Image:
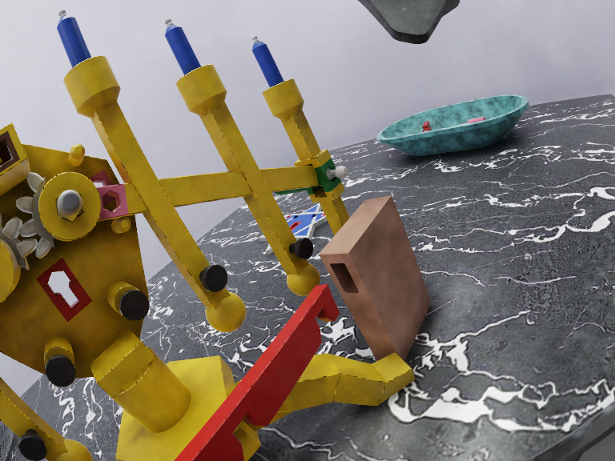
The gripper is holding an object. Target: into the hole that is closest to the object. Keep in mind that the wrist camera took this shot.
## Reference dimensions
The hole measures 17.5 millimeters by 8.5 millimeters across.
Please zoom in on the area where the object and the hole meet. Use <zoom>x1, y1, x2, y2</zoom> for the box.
<zoom>240, 200, 430, 390</zoom>
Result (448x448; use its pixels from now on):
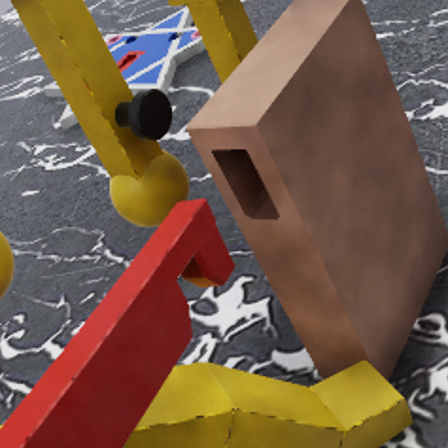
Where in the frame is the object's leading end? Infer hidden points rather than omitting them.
(208, 234)
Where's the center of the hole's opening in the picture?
(246, 185)
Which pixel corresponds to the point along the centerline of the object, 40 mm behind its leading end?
(92, 402)
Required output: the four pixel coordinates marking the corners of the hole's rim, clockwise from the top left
(210, 150), (246, 149), (282, 220), (247, 218)
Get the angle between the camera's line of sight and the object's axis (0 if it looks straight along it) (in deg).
45°
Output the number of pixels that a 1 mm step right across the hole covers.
5.3
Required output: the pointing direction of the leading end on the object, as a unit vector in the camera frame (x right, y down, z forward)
[0.44, -0.43, 0.79]
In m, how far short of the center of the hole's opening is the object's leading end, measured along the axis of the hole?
0.0160 m
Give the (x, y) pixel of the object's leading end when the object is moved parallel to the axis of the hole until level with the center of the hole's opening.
(252, 175)
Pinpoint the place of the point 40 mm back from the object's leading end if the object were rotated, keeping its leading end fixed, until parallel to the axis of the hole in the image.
(69, 414)
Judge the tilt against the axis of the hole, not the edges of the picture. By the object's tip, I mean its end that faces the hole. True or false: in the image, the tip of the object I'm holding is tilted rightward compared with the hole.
False
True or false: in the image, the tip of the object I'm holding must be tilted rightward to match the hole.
True
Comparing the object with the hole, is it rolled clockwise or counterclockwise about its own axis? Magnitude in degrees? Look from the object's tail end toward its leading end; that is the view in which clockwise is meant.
counterclockwise, 2°
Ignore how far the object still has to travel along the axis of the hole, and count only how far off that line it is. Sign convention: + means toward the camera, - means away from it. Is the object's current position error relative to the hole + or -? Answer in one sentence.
The error is +.
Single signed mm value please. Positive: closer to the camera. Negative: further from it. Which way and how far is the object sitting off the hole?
3.6
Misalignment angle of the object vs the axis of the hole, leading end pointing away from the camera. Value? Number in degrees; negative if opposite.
+13
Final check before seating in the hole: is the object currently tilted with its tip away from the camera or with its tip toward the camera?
It is tilted with its tip 13° away from the camera.
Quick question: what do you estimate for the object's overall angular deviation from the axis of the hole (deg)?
13°
